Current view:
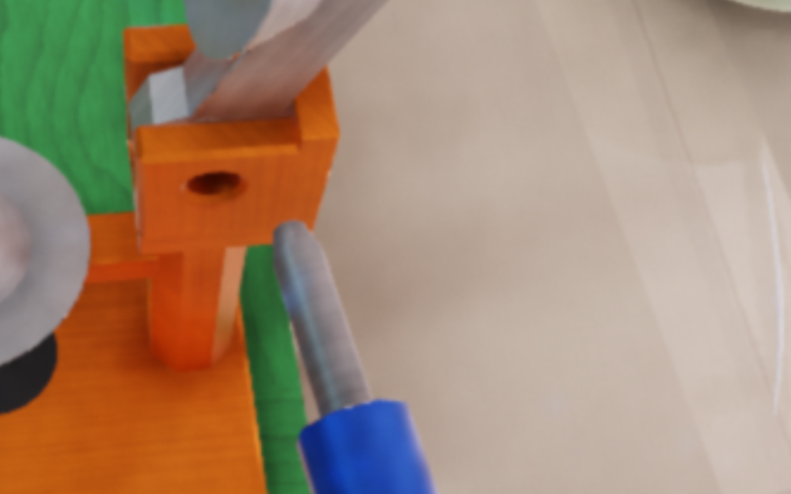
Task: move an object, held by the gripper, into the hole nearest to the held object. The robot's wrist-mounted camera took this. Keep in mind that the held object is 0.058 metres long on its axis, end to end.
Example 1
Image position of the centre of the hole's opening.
(214, 187)
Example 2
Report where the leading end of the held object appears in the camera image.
(287, 226)
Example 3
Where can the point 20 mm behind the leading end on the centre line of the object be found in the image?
(338, 384)
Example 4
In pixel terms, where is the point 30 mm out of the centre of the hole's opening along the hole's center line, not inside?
(249, 429)
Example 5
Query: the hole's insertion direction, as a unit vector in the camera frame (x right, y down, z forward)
[-0.18, -0.92, 0.35]
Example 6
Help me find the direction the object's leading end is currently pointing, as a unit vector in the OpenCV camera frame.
[-0.31, -0.88, 0.37]
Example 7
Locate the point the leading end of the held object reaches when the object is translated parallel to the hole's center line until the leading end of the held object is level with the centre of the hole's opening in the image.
(277, 167)
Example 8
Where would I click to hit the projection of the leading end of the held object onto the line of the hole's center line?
(222, 246)
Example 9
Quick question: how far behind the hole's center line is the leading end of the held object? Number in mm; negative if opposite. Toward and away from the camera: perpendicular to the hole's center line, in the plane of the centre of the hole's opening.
-3
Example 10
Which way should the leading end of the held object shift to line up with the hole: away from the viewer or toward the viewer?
away
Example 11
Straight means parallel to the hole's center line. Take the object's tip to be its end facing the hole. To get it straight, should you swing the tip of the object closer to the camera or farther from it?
closer
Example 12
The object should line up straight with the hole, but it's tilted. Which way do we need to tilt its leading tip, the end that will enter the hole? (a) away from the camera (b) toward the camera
b
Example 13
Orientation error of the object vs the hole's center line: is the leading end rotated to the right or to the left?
left
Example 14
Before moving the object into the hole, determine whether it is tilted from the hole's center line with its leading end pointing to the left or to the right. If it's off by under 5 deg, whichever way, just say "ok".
left
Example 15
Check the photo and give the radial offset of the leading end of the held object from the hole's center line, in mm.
8
